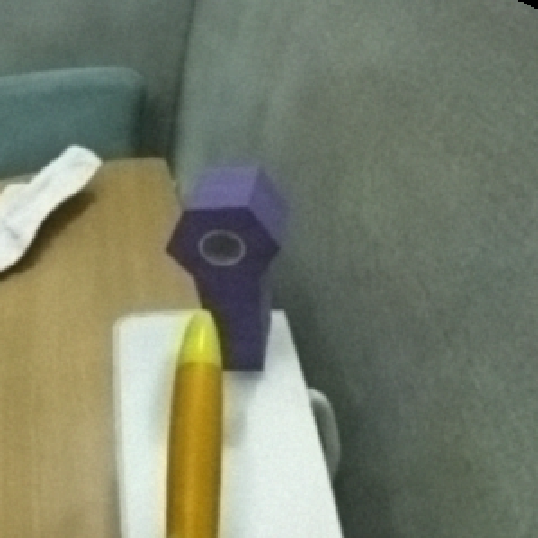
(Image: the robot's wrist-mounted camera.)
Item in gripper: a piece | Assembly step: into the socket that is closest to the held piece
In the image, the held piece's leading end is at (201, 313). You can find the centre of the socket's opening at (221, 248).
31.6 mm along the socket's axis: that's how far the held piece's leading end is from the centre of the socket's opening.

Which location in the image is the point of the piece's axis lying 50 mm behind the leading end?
(194, 513)
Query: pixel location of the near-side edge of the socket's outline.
(226, 233)
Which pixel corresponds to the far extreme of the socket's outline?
(217, 262)
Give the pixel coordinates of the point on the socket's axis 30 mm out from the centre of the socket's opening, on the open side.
(202, 310)
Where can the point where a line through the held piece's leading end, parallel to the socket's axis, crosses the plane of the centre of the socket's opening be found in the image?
(222, 247)
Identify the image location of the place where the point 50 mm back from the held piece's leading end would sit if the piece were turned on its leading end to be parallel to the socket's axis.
(157, 488)
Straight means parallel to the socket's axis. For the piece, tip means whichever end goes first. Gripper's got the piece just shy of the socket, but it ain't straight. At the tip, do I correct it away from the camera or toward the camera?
Away
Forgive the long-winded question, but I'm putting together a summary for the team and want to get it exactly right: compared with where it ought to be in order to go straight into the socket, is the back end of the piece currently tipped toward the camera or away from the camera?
Away
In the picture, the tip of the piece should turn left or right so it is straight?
right
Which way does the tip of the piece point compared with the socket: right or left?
Left
